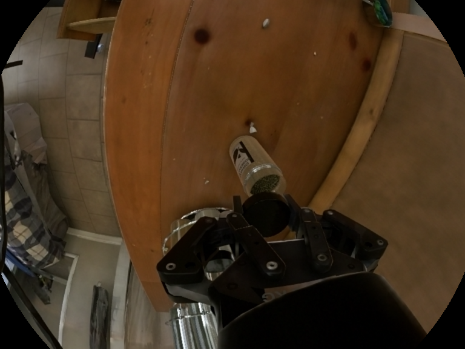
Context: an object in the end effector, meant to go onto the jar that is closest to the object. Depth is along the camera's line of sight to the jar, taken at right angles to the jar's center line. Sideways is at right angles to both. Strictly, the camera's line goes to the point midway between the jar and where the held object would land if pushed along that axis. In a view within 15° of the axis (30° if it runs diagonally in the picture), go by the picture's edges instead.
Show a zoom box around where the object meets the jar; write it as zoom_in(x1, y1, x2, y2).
zoom_in(210, 160, 320, 270)
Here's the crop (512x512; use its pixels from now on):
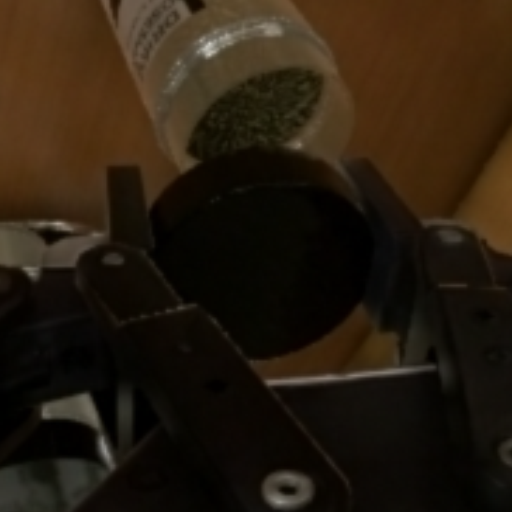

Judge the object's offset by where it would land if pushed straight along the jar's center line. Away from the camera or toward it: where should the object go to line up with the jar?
Toward it

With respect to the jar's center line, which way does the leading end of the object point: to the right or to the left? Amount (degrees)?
right, 4.0°

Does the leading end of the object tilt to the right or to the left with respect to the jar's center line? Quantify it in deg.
right, 4.0°

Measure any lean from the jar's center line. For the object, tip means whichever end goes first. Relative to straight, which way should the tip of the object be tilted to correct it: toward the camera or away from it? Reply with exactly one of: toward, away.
toward

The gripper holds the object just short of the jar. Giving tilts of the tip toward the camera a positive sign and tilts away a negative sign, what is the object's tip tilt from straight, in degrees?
-12.4°

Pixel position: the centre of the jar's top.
x=270, y=141

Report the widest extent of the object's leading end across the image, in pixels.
226 px

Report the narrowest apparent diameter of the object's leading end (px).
171 px

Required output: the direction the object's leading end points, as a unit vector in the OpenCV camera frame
[-0.05, -0.44, 0.90]

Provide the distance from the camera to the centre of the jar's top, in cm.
17.0 cm

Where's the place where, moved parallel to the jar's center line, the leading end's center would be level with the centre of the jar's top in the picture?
x=222, y=180

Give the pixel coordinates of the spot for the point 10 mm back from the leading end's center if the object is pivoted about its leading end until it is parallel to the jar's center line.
x=268, y=278
